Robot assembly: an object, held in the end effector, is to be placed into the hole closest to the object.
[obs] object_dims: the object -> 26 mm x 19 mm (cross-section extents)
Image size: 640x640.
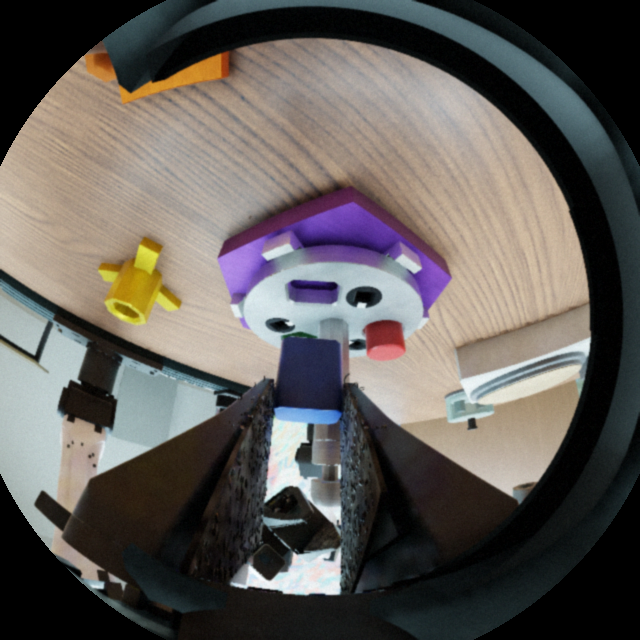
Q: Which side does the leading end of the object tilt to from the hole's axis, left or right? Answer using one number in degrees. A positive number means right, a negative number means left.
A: 0
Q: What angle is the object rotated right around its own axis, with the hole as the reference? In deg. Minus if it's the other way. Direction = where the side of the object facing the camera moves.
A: 2
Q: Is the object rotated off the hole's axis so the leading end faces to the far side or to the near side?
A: Far side
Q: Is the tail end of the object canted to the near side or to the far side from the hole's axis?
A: Near side
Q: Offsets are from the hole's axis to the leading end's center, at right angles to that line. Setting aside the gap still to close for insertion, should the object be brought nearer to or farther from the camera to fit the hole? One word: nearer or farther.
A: farther
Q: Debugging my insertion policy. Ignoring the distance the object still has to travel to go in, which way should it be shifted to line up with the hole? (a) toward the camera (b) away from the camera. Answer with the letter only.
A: b
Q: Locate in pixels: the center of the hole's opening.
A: [313, 294]
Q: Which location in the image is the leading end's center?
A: [310, 348]
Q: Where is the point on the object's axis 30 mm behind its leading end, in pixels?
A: [307, 412]
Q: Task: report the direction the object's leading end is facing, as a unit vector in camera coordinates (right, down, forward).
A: [0.02, -0.77, 0.64]
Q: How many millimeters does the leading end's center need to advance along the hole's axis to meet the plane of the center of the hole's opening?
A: 33.0 mm
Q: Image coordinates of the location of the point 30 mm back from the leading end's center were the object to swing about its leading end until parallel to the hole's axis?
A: [307, 415]
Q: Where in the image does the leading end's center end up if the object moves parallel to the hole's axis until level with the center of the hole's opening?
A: [314, 290]
